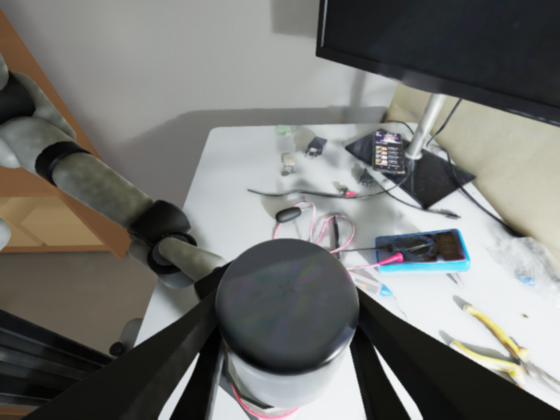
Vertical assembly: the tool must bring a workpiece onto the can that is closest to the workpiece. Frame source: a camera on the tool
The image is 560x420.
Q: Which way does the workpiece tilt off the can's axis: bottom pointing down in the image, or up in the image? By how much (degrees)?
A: down, 5°

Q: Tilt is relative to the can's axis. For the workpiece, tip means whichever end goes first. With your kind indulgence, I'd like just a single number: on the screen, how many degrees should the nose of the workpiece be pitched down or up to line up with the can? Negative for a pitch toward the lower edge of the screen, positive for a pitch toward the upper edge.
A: +5°

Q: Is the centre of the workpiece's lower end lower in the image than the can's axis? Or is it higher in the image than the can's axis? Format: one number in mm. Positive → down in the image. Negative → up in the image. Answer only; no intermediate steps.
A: -2.8

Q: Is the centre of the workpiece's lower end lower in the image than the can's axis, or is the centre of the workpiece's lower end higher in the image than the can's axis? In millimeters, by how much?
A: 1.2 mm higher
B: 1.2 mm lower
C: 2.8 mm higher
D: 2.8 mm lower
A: C
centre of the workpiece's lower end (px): [286, 340]
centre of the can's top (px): [270, 349]
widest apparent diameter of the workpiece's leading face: 117 px
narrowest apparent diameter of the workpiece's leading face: 107 px
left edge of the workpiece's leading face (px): [233, 340]
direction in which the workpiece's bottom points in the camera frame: [0.02, 0.74, 0.67]

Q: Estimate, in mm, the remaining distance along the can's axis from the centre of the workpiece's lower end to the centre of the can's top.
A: Hard to tell when looking along the axis: roughly 3 to 18 mm. A look from the side would help.
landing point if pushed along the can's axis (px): [286, 343]
